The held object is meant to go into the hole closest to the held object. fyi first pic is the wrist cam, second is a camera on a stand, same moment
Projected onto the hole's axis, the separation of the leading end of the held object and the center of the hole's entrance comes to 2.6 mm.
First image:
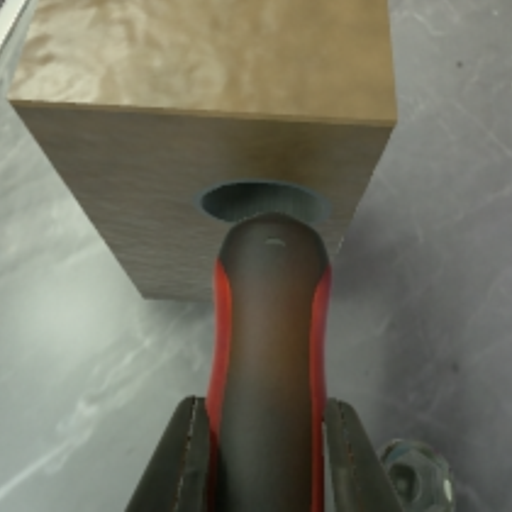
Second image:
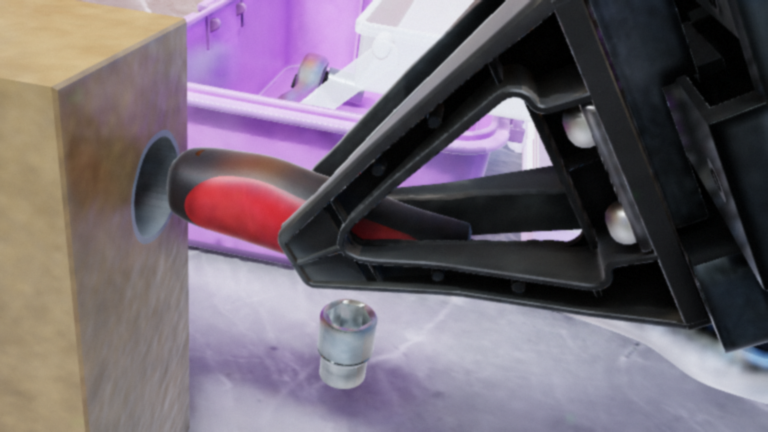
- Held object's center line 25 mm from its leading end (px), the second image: (277,206)
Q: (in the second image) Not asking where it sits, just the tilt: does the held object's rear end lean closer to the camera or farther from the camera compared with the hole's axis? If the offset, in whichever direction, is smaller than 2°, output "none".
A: Farther
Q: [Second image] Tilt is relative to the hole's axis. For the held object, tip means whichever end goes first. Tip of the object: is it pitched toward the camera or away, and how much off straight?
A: Toward, 2.7°
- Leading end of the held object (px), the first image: (275,216)
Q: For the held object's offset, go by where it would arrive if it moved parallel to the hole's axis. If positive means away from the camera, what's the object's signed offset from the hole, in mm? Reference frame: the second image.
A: +1 mm
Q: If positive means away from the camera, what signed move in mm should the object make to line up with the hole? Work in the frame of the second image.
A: -1 mm
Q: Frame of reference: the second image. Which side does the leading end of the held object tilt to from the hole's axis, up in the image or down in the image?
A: Up
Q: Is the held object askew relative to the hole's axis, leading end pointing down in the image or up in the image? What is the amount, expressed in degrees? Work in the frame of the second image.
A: 5.7° up
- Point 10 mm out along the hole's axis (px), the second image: (200,195)
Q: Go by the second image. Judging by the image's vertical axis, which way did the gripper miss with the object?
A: Up
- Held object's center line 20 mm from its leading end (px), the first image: (269,340)
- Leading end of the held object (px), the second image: (172,175)
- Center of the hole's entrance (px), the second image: (157,187)
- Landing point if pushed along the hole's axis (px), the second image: (162,173)
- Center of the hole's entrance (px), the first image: (262,206)
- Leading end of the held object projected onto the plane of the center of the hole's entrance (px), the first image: (275,203)
